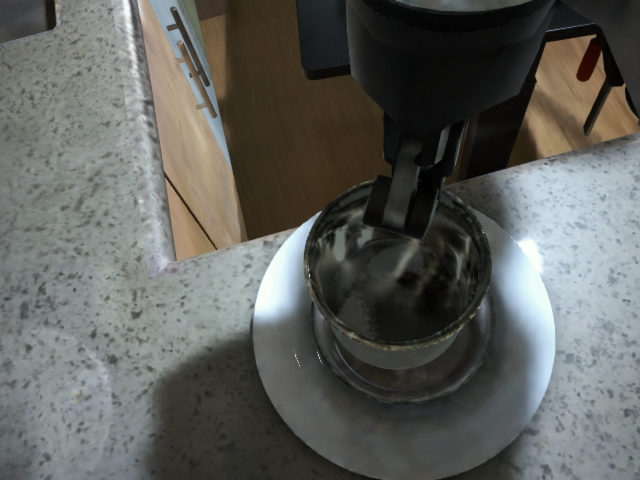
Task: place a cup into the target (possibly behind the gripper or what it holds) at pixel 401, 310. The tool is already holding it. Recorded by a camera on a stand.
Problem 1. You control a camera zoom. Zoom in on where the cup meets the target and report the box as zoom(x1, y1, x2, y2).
zoom(230, 110, 600, 480)
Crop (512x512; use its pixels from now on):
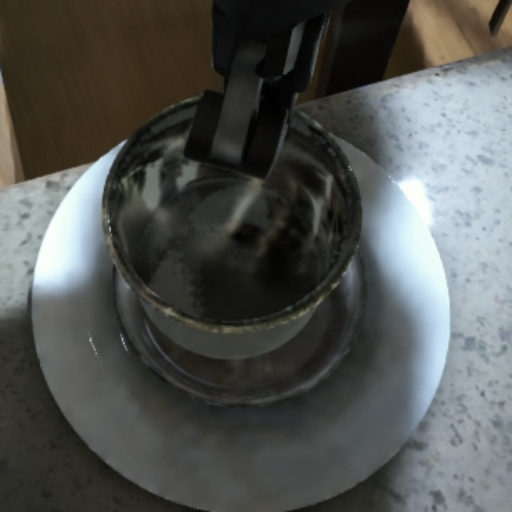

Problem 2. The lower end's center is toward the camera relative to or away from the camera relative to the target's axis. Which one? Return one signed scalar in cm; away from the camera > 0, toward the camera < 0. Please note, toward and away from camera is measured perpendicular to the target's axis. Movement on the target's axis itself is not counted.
-0.41

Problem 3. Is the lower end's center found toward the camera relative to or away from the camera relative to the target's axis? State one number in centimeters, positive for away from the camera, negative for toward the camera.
-0.41

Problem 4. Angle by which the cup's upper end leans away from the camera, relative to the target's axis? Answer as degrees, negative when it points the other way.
-1

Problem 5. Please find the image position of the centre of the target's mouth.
(236, 277)

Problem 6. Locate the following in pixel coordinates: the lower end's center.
(227, 264)

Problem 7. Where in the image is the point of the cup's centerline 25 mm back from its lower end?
(227, 248)

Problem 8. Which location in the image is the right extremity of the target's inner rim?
(362, 287)

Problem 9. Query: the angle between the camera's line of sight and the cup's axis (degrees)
17

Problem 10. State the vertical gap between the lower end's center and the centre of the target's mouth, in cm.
3.20

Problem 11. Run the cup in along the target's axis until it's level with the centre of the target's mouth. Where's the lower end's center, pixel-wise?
(226, 284)
